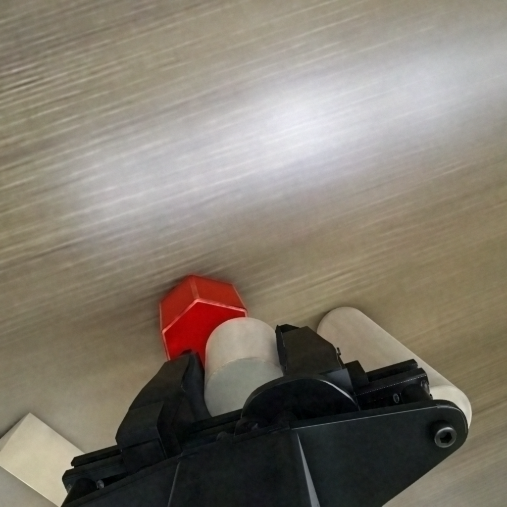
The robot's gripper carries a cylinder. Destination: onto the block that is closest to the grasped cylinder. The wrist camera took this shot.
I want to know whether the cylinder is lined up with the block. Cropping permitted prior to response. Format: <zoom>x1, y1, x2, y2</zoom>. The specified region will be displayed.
<zoom>90, 210, 340, 460</zoom>
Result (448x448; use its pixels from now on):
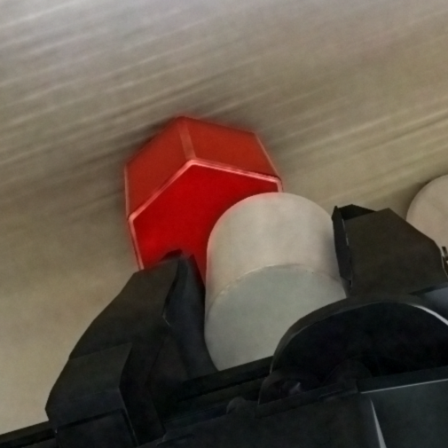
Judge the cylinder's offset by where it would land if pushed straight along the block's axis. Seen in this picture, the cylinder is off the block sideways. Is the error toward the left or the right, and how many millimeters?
Toward the right, 12.4 mm
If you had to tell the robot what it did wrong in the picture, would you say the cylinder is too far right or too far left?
I'd say it's too far right.
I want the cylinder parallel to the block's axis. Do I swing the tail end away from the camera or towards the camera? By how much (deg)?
towards, 5 degrees
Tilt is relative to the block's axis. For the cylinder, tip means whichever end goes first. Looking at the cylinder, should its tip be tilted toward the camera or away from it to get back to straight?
away
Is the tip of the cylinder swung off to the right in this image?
Yes.
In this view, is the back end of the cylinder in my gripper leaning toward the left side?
Yes
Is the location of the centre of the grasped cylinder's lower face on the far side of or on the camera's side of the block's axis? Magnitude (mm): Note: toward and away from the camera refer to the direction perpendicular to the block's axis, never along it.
camera's side, 2.3 mm
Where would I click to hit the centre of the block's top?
(213, 238)
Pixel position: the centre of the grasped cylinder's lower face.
(275, 251)
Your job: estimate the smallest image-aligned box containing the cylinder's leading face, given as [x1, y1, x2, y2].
[207, 191, 342, 308]
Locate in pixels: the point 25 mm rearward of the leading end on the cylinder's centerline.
(281, 321)
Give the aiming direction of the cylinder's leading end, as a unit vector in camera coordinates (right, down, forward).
[-0.07, -0.33, 0.94]
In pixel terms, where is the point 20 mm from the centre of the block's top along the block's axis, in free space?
(222, 275)
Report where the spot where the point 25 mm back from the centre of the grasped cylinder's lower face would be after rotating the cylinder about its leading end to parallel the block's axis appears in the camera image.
(297, 306)
